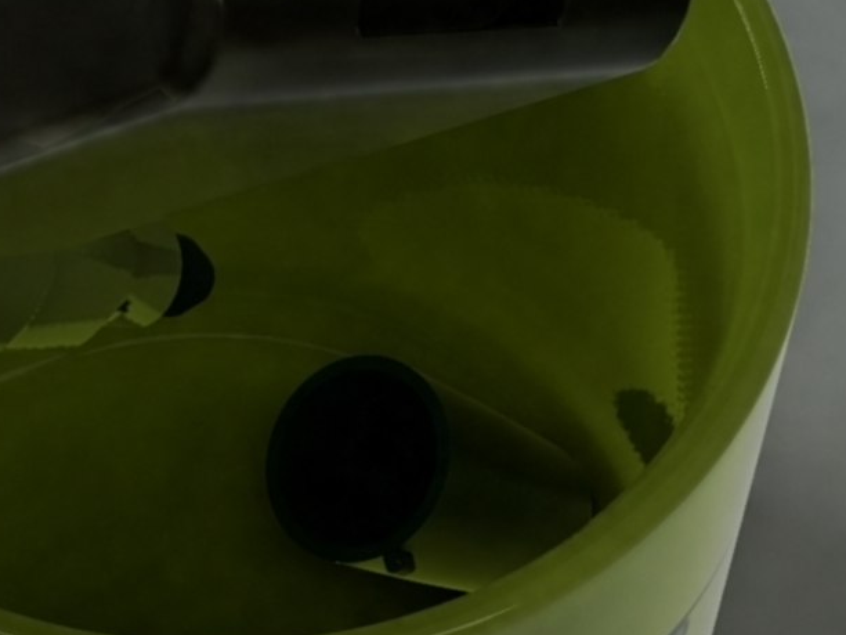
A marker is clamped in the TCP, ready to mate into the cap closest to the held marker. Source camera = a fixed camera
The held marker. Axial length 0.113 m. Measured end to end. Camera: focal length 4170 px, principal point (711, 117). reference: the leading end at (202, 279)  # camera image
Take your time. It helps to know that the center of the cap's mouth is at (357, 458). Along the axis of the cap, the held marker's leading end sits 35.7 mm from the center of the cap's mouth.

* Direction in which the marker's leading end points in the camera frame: [0.56, 0.13, 0.82]
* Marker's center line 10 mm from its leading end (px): (112, 266)
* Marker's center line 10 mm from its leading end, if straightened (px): (131, 250)
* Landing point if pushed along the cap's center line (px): (423, 372)

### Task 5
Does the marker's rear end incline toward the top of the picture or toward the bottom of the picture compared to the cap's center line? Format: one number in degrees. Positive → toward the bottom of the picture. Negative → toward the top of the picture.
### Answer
9

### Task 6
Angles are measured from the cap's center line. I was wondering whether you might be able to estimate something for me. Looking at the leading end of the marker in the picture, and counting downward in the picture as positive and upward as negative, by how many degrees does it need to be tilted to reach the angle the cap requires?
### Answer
+9°

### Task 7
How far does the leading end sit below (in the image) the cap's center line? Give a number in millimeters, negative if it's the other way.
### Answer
-8.7

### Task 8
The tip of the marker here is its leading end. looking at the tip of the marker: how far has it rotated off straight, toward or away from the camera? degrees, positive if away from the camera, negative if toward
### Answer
-7°

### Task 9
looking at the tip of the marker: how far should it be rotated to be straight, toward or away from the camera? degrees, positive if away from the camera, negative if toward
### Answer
+7°

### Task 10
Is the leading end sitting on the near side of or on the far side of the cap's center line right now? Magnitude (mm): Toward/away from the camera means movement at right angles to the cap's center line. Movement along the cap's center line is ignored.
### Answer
Near side, 3.0 mm
